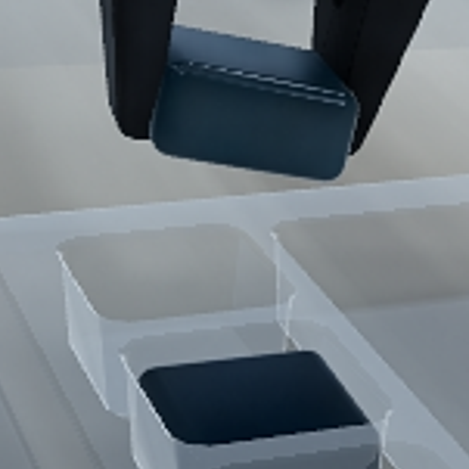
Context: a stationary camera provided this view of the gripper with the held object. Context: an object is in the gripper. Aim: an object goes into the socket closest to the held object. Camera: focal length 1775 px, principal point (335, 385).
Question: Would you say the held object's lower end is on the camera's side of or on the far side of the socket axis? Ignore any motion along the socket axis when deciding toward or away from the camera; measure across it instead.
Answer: Camera's side
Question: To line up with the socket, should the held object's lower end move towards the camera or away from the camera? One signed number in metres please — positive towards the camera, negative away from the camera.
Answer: -0.0040
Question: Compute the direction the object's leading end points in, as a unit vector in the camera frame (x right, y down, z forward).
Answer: [-0.23, 0.90, 0.36]
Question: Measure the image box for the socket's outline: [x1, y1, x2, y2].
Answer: [52, 222, 303, 324]
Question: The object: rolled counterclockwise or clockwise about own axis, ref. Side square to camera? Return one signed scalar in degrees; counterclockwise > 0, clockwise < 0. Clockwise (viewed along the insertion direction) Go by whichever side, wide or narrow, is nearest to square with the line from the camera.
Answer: +13
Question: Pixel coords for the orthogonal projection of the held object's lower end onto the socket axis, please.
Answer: (175, 131)
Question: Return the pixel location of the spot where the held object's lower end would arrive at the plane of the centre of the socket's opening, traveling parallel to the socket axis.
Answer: (228, 285)
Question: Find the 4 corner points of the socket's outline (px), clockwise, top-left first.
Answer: (52, 240), (235, 222), (303, 300), (103, 324)
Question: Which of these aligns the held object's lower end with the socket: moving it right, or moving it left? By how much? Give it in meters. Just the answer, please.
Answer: Left, 0.0060 m
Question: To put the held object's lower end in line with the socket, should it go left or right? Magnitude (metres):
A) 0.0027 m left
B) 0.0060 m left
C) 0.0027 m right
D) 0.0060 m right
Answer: B
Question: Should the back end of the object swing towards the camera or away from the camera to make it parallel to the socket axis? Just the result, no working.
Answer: Towards
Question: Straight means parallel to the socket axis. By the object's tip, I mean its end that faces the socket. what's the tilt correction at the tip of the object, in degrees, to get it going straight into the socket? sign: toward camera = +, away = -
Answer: -5°
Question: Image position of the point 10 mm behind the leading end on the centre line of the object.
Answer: (251, 54)
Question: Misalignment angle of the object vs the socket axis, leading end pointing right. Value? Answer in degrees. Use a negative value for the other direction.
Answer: -11
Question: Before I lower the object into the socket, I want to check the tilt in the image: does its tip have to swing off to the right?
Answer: Yes
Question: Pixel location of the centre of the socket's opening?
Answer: (174, 269)
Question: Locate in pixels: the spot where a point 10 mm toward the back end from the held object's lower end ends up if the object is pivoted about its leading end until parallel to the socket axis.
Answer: (233, 54)
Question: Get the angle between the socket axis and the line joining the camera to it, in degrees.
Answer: 66°
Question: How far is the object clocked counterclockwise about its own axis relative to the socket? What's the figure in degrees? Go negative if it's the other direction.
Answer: -9
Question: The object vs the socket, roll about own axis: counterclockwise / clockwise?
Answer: Clockwise
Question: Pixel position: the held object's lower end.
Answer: (231, 146)
